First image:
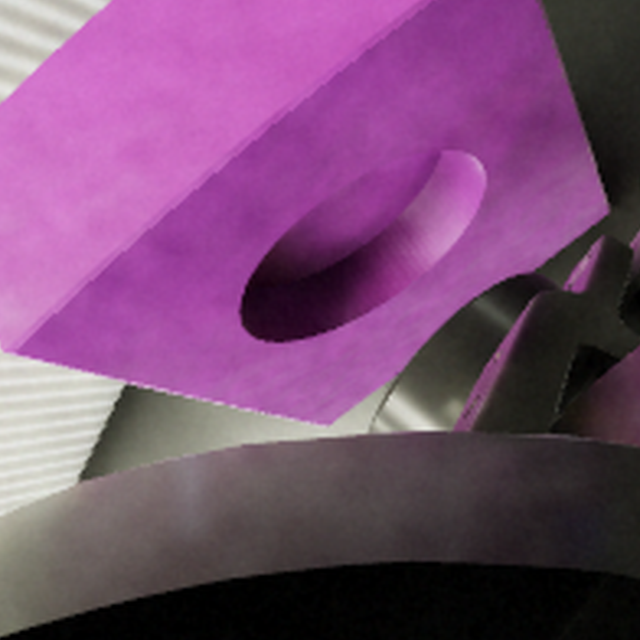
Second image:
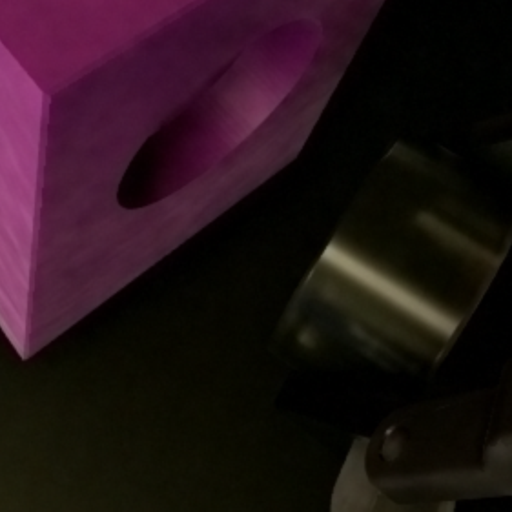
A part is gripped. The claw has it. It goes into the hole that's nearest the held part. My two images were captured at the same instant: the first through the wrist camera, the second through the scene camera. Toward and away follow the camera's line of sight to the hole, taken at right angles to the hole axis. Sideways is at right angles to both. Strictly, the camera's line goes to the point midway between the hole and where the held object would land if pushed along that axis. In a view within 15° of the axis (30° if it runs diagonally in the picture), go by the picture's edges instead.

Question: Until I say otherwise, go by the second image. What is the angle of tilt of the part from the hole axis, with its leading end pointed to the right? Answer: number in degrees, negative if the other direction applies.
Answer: -14
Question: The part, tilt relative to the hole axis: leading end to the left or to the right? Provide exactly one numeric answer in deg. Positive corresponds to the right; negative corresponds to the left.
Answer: -14
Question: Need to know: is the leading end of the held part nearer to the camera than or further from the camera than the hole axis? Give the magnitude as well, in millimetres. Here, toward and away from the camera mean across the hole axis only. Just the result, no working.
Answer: 0.4 mm further
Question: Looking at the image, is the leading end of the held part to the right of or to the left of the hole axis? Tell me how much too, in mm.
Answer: 0.2 mm right
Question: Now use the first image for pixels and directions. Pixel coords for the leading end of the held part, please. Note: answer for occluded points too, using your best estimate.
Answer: x=460, y=382
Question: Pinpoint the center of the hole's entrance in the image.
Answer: x=366, y=252
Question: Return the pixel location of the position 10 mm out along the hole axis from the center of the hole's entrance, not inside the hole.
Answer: x=396, y=294
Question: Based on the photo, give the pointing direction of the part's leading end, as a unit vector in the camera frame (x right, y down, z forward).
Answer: [-0.70, -0.59, 0.41]
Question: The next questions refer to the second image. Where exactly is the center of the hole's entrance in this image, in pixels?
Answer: x=222, y=117
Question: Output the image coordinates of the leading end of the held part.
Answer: x=336, y=236
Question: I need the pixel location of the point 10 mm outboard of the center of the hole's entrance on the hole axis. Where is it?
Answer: x=258, y=155
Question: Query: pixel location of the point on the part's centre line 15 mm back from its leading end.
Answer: x=414, y=287
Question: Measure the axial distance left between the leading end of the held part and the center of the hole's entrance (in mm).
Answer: 29.9
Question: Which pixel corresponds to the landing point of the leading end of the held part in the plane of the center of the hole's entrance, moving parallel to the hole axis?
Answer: x=223, y=116
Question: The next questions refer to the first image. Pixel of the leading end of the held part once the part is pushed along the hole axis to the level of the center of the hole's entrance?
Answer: x=369, y=251
